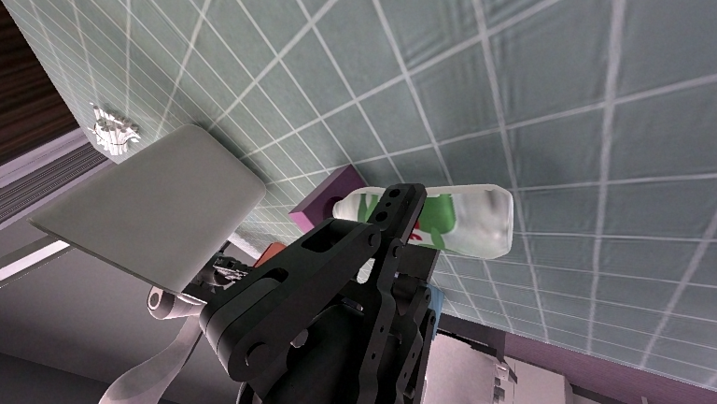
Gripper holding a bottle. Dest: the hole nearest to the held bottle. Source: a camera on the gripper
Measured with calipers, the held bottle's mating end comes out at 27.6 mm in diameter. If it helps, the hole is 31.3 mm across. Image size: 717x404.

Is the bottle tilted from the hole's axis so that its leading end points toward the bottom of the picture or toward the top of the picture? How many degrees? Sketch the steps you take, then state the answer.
Leading end at (339, 211)
50 mm back along its center line: (391, 214)
If it were straight, that would be at (385, 205)
The difference has a component of 10.0 px toward the bottom of the picture
At about 1.48 px/mm, that's 10.0 / 1.48 = 6.8 mm
Its tail end leans asin(6.8 / 50) = 8° that way, so its leading end points toward the top of the picture
Answer: 8 degrees up
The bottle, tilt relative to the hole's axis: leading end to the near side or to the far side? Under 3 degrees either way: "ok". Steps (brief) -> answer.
If it were straight, the bottle would be seen about 38° from end-on
It's seen about 45° from end-on
Its tail end leans 45 - 38 = 7° to the far side, so its leading end points to the near side
Answer: Near side
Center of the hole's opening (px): (338, 214)
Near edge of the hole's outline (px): (322, 216)
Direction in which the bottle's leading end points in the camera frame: [-0.77, -0.02, 0.64]
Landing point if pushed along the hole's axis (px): (338, 211)
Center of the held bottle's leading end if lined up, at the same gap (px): (339, 214)
